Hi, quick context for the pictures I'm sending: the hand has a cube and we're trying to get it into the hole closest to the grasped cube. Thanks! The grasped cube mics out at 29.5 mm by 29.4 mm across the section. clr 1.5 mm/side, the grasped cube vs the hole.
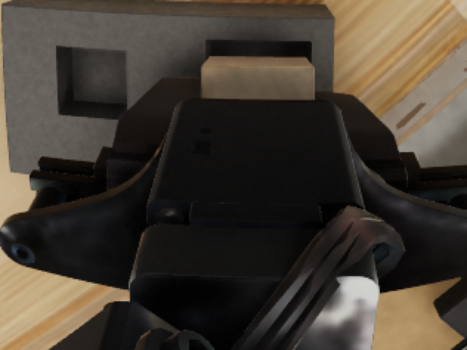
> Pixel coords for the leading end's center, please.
(257, 103)

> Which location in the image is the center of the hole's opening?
(258, 91)

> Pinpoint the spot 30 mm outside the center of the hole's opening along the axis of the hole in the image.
(257, 120)

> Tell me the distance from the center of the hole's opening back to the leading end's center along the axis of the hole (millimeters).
3.4

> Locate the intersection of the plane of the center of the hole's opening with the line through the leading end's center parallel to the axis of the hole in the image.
(257, 100)

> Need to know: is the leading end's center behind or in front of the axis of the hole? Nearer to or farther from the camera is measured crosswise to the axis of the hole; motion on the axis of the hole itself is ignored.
Behind

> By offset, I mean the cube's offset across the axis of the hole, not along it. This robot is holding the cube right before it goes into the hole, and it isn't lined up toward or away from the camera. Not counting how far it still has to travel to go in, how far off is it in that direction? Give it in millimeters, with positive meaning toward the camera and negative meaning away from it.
-3.1 mm

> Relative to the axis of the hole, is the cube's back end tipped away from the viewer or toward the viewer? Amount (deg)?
8° toward

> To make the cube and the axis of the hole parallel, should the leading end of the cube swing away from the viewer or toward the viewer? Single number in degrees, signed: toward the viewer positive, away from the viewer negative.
8
